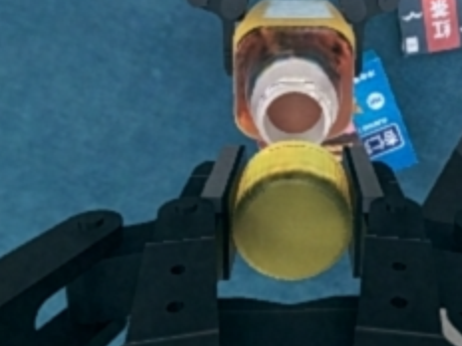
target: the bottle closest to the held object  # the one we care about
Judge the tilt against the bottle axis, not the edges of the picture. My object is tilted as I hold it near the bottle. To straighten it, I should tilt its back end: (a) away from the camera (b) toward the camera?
b
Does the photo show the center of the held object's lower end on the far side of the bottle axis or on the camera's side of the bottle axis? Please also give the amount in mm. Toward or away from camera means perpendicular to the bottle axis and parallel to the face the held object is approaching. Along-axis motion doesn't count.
9.5 mm to the far side
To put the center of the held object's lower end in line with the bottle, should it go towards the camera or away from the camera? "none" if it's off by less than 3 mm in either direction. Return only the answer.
Towards
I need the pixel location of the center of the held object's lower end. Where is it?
(294, 187)
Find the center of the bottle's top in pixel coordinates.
(294, 121)
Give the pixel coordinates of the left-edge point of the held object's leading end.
(240, 188)
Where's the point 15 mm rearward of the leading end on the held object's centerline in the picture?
(293, 217)
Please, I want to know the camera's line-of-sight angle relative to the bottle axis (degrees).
18
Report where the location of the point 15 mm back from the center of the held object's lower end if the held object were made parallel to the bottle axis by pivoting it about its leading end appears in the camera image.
(293, 213)
